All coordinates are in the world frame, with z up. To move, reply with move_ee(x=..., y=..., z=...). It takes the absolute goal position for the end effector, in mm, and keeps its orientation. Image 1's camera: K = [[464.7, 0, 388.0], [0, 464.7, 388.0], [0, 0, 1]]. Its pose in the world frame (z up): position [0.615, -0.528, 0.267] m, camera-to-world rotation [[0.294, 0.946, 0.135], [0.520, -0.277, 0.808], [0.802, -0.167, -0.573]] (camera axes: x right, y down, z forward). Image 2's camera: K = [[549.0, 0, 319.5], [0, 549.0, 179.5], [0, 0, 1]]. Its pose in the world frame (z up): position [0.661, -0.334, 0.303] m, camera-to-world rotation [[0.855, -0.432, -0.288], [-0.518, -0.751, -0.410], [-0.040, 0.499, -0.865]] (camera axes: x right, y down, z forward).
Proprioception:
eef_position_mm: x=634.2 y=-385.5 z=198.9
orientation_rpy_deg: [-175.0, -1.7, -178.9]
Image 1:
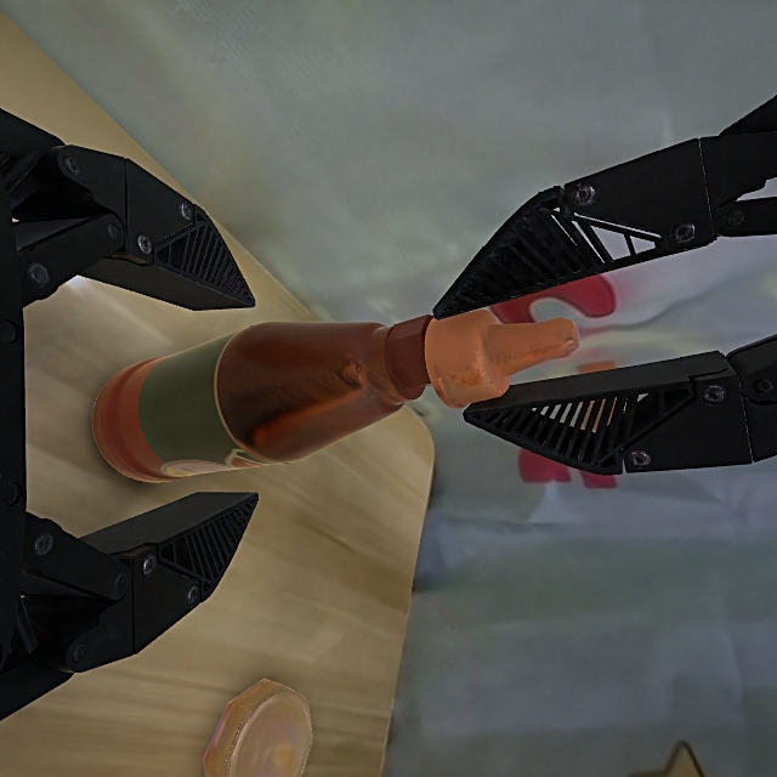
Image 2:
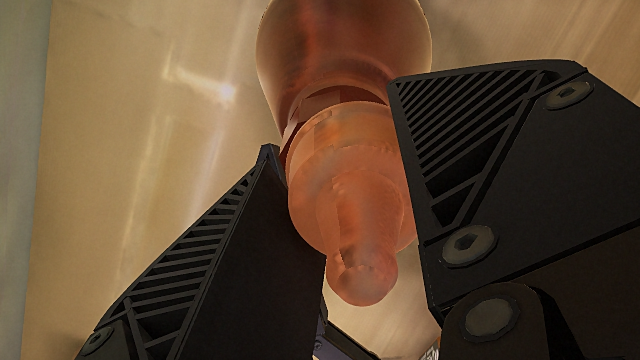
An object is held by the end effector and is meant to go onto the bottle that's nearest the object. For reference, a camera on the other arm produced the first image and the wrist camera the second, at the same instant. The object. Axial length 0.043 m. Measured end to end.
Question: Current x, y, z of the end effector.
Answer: x=634.2 y=-385.5 z=198.9
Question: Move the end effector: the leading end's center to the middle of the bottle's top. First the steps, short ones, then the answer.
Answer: Now at x=634.2 y=-385.5 z=198.9
Move by x=-5.0 y=2.8 z=-2.8
x: 634.2 - 5.0 = 629.2
y: -385.5 + 2.8 = -382.7
z: 198.9 - 2.8 = 196.1
Answer: move_ee(x=629.2, y=-382.7, z=196.1)
